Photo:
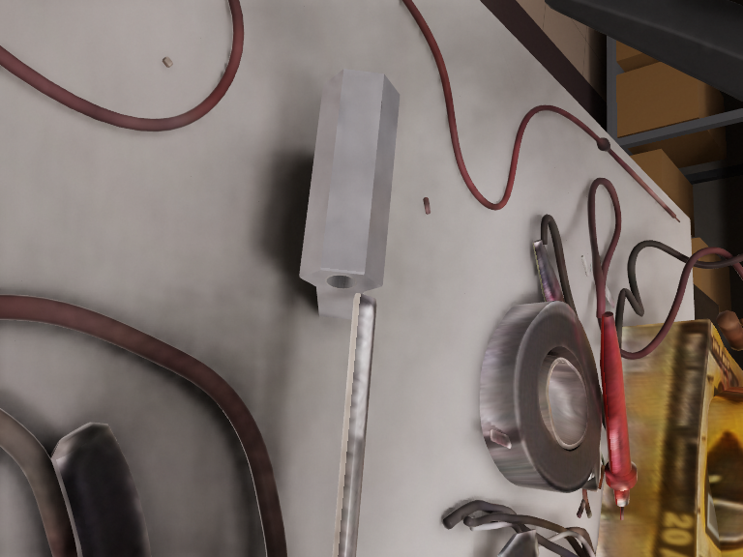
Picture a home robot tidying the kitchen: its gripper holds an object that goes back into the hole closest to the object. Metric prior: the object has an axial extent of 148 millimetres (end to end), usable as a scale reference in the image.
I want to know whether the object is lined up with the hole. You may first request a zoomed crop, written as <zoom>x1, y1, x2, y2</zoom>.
<zoom>240, 270, 460, 490</zoom>
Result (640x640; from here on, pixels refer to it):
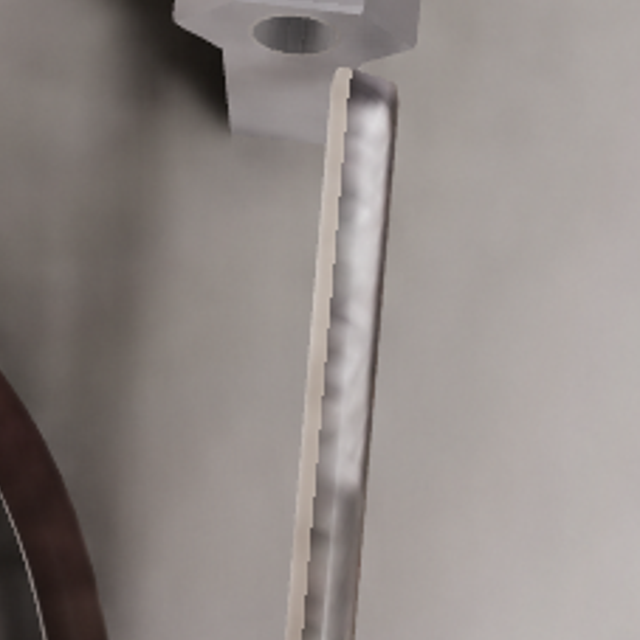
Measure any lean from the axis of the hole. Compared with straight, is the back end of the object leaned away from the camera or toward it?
Away from the camera
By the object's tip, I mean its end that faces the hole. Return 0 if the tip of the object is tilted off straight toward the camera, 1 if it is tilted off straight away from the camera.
0
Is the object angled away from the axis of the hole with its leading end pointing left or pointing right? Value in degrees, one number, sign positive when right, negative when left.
-1
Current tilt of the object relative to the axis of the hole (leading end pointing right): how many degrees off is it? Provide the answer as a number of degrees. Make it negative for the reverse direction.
-1
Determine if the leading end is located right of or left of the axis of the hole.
right
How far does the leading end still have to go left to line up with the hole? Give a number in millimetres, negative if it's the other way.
6.1
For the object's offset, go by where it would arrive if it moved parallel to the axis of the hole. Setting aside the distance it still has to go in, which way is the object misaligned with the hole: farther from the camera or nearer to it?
Farther
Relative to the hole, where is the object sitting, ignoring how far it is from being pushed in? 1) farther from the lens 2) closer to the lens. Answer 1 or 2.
1
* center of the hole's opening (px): (294, 35)
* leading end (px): (365, 68)
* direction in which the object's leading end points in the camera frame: [0.08, -0.98, 0.19]
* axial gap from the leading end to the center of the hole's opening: 1.6 mm
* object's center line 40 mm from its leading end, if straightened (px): (317, 559)
